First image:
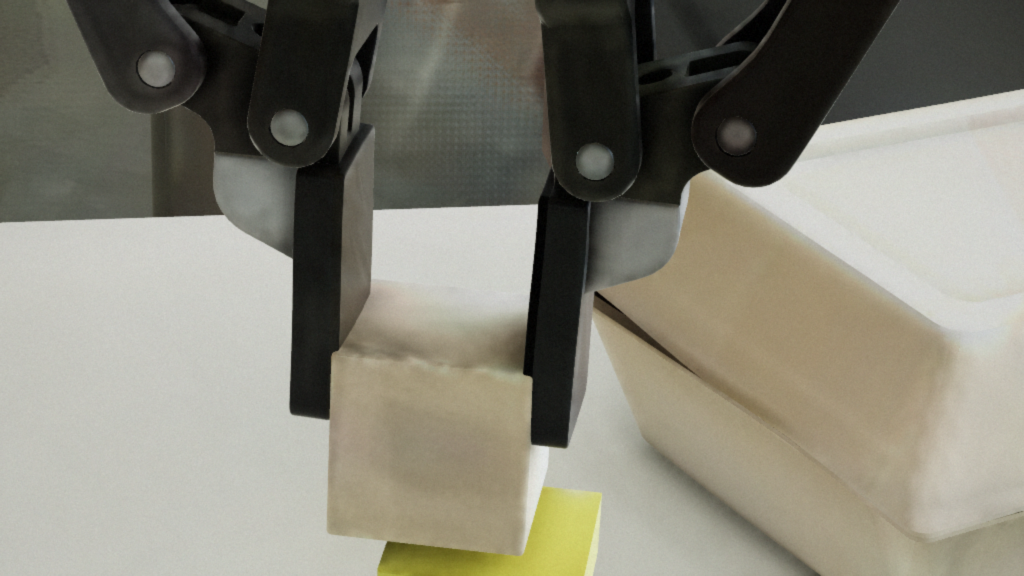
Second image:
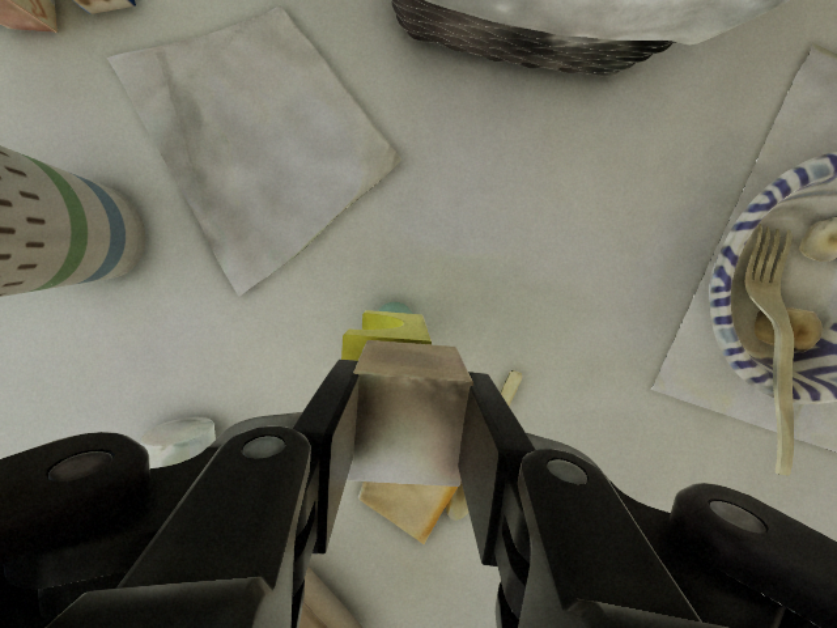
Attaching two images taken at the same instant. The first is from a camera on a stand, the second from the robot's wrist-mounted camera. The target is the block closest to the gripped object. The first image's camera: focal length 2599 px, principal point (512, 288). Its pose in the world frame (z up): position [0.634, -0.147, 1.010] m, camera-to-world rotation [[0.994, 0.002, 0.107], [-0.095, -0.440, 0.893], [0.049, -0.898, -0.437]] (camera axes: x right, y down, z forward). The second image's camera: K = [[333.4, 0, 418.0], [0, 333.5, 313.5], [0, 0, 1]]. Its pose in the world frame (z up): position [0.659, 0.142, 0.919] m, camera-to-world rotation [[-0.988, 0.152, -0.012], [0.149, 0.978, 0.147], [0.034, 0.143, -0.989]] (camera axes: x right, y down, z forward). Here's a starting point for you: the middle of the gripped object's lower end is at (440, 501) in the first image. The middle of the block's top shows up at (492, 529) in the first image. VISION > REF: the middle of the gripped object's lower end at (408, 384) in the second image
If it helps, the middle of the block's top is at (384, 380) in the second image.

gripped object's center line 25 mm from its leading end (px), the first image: (447, 345)
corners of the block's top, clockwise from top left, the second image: (342, 333), (432, 340), (424, 424), (337, 419)
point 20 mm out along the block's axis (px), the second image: (379, 405)
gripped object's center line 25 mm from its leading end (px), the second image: (408, 425)
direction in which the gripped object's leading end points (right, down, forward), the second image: [-0.03, -0.20, 0.98]
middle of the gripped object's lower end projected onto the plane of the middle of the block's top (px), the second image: (408, 380)
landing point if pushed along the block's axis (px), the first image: (439, 525)
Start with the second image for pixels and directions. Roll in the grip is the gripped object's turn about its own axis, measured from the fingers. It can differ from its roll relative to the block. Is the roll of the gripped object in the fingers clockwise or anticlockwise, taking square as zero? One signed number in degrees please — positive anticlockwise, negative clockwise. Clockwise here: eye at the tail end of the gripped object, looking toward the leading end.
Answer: 1
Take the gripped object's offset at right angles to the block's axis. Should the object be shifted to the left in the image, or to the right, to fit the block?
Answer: It should be shifted to the left.
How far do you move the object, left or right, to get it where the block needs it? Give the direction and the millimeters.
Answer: 7.9 mm left
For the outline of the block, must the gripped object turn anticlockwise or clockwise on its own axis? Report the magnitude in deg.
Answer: 0°
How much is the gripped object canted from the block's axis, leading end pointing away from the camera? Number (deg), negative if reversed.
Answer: -3
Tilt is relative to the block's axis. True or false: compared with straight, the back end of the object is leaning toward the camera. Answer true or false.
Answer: false
